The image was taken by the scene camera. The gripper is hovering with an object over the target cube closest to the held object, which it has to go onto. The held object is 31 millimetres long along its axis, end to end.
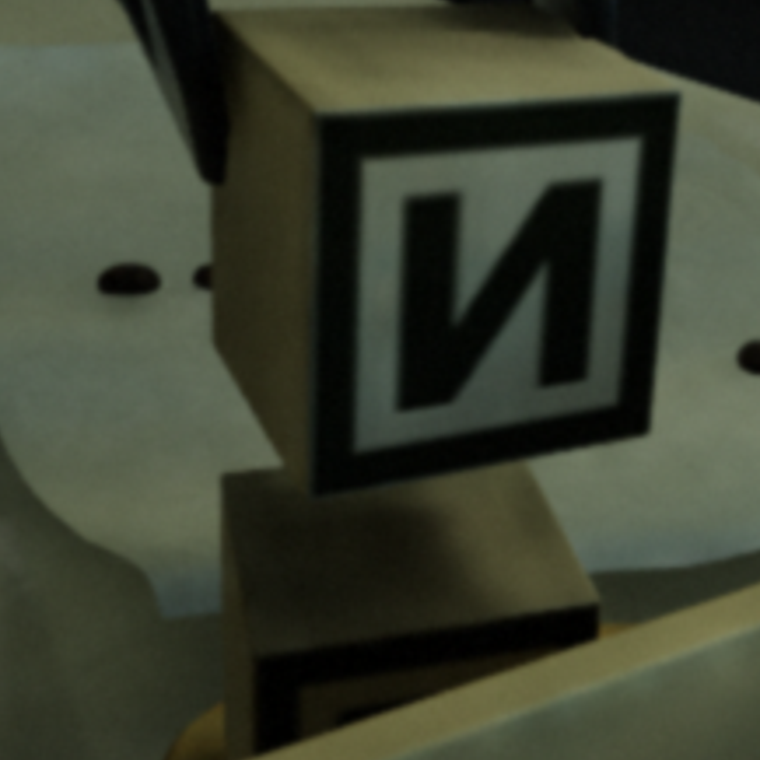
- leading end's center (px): [425, 390]
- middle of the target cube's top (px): [403, 531]
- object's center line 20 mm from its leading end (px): [432, 172]
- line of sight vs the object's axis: 63°
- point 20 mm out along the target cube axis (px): [409, 331]
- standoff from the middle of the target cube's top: 15.6 mm
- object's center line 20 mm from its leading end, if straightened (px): [433, 172]
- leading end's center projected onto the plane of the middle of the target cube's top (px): [420, 546]
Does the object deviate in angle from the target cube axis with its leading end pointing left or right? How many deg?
0°
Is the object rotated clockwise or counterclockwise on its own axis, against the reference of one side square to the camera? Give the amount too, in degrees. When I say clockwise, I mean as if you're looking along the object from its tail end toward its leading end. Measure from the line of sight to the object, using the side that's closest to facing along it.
20° counterclockwise
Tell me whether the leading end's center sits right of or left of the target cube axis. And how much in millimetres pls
1.5 mm right
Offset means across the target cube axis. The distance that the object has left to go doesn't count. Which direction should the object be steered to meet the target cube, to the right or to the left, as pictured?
It should be steered to the left.
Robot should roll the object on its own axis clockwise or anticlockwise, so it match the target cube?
clockwise
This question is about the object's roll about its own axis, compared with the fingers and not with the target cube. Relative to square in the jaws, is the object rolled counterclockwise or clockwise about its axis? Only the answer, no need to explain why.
counterclockwise
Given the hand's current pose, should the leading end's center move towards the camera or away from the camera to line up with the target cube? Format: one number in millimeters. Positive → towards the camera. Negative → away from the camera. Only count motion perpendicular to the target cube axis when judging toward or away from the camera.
-2.6
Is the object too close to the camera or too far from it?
Too close
